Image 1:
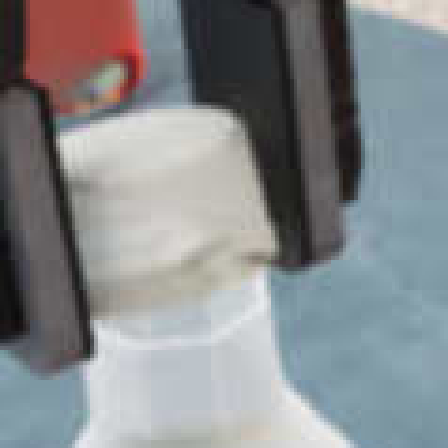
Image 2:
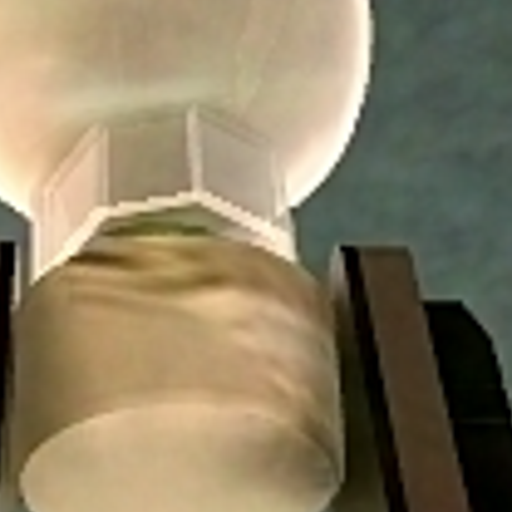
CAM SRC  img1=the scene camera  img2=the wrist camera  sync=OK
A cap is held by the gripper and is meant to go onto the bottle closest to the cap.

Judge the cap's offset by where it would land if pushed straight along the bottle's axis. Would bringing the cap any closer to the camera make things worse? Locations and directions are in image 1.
No
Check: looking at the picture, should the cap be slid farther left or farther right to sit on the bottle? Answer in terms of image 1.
Farther right
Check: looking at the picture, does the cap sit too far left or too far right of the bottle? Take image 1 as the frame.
Too far left
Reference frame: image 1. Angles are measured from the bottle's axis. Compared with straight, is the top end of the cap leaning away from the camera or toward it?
Away
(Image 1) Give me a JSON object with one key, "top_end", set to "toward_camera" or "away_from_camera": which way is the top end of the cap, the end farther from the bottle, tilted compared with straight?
{"top_end": "away_from_camera"}
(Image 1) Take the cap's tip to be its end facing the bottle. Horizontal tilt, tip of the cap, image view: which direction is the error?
Right
